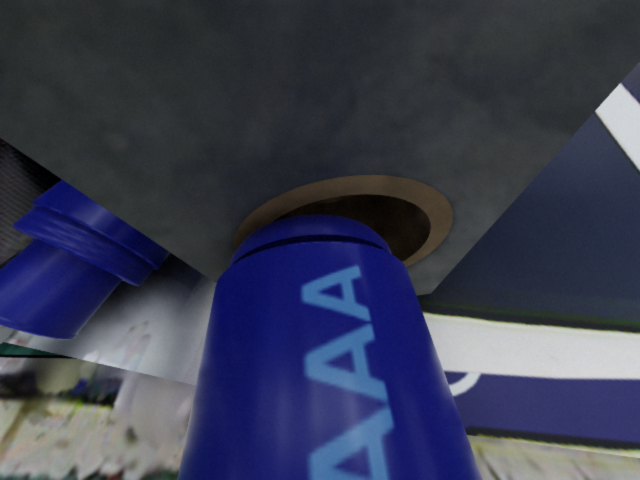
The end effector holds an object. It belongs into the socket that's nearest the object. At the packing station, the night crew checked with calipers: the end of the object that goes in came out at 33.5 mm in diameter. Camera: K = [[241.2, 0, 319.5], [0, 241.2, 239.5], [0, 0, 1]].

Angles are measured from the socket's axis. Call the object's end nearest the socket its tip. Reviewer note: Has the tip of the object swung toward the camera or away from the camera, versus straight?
The tip has swung 4° away from the camera.
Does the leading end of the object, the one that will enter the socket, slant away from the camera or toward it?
away
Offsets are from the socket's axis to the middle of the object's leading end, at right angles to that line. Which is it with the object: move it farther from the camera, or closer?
Move it farther from the camera, 2.5 mm.
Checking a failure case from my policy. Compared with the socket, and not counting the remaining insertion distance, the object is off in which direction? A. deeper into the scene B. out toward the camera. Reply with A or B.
B
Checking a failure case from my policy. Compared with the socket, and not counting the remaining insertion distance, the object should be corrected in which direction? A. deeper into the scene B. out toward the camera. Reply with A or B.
A
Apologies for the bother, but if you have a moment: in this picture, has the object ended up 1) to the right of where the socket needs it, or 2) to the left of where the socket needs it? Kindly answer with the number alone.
2
